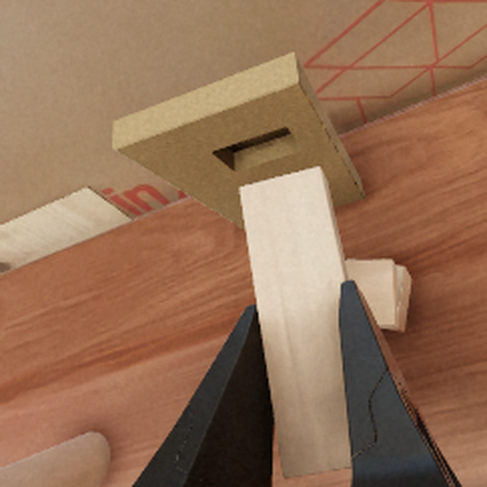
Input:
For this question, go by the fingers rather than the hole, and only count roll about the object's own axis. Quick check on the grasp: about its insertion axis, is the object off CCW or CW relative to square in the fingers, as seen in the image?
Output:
CW

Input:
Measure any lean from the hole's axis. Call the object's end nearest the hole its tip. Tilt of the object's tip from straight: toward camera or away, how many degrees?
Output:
Toward, 5°

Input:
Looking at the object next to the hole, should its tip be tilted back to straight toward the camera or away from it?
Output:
Its tip should be tilted back away from the camera.

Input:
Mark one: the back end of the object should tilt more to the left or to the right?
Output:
left

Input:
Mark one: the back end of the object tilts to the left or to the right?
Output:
right

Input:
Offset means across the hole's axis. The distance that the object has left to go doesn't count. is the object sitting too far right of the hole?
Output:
yes

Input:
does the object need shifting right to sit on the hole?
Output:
no

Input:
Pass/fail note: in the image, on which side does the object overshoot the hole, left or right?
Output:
Right

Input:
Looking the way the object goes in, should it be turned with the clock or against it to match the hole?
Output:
Against it

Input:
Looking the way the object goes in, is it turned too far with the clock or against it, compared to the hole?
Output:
With it

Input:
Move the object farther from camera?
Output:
Yes
